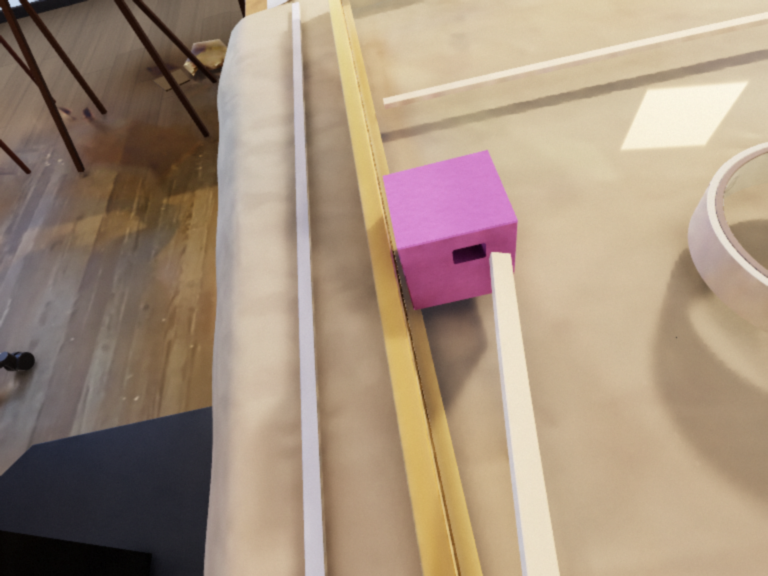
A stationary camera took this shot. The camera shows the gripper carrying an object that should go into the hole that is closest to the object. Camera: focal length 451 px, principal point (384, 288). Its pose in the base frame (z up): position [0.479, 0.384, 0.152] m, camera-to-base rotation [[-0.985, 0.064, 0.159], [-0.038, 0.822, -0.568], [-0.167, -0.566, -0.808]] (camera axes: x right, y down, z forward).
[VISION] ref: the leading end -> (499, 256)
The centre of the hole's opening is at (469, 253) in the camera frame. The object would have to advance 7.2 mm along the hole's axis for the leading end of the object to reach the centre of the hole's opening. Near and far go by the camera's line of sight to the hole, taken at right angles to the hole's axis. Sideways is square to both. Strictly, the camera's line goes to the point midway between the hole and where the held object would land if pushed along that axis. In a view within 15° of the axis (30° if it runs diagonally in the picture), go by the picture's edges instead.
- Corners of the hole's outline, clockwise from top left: (452, 250), (485, 242), (486, 257), (453, 264)
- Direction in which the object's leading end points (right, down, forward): [0.06, -0.73, 0.68]
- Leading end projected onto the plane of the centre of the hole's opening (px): (493, 238)
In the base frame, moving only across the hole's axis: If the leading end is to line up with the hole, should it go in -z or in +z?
-z
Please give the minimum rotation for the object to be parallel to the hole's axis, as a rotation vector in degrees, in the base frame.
[-8, -1, 10]
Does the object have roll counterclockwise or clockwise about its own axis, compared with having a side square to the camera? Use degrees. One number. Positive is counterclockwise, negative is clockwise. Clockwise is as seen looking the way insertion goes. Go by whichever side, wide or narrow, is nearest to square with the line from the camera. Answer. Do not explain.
-20
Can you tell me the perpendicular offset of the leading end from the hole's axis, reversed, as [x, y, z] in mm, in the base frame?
[7.4, 1.3, -4.9]
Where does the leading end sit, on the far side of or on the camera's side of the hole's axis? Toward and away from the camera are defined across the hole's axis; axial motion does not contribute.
Camera's side
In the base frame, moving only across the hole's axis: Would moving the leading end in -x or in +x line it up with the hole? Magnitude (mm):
+x, 7 mm
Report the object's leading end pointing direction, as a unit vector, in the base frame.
[0.00, -0.99, -0.14]
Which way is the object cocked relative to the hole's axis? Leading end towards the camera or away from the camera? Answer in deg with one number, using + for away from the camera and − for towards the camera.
10
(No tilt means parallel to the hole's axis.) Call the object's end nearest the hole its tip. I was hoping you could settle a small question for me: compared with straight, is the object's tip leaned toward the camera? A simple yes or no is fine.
No
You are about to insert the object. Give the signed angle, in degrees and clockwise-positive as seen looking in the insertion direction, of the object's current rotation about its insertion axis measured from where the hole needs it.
+14°
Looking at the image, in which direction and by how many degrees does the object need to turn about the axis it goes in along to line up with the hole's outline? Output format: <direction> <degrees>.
counterclockwise 14
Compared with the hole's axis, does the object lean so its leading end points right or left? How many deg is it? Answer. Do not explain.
Right, 8°
